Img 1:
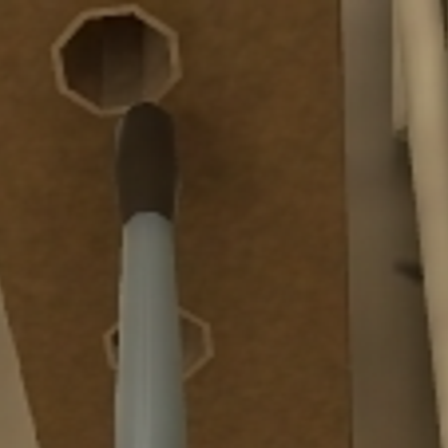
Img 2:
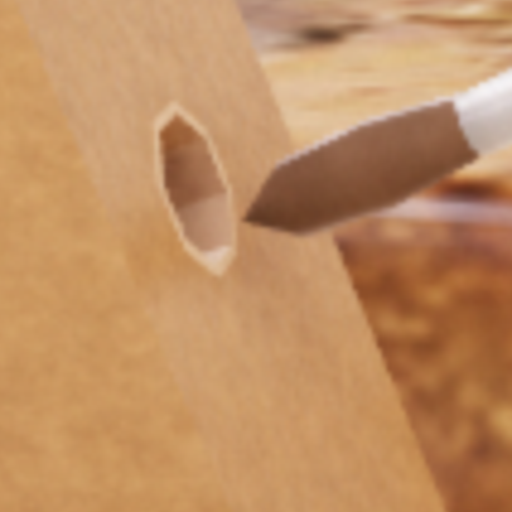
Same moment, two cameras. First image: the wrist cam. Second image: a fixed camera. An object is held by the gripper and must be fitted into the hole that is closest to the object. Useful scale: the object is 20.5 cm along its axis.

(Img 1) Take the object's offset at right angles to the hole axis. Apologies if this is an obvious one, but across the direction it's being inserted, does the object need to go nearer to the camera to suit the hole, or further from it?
nearer
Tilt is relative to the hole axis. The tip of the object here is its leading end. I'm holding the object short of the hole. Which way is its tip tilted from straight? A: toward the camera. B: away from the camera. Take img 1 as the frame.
B
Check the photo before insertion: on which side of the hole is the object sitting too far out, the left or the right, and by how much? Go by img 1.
The right, 2.7 mm
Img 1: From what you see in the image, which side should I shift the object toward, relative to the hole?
The left
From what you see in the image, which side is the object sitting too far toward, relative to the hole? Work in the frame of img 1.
The right
